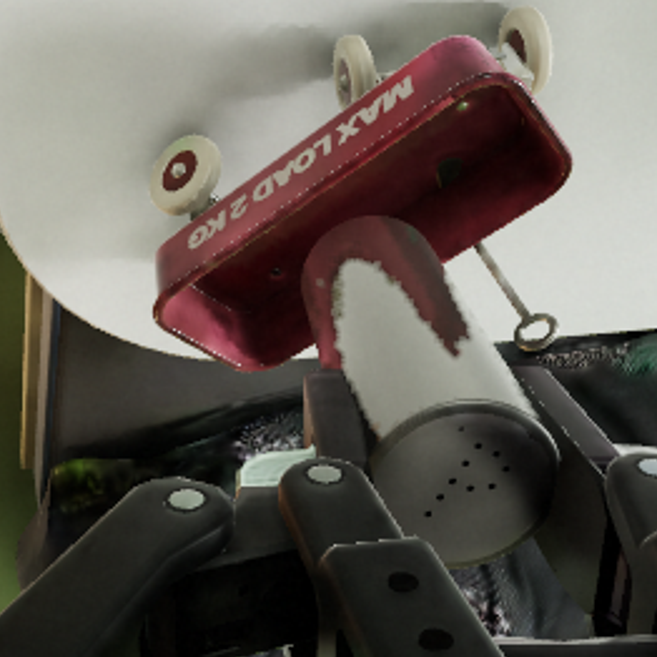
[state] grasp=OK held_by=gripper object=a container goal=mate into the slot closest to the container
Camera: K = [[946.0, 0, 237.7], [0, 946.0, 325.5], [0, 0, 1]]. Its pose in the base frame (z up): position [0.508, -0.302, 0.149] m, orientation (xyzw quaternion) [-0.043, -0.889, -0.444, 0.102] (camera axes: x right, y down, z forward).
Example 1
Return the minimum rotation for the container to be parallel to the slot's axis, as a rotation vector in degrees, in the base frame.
[-27, -9, 0]

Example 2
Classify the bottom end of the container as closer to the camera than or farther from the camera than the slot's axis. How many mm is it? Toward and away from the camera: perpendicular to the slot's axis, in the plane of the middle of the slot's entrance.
2.2 mm closer

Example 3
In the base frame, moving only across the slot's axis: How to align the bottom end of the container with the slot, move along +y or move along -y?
+y

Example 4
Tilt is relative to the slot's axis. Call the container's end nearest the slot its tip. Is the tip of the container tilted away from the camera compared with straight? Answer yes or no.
yes

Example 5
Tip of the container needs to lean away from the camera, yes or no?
No

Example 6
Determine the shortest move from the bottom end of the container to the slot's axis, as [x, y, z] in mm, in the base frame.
[-1.4, 1.8, 0.0]
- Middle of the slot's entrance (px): x=359, y=246
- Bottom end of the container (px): x=368, y=279
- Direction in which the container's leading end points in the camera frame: [-0.05, -0.44, 0.90]
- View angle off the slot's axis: 52°
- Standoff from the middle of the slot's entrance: 11.5 mm
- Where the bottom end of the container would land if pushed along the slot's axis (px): x=354, y=242
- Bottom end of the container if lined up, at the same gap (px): x=373, y=283
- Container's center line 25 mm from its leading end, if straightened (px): x=404, y=367
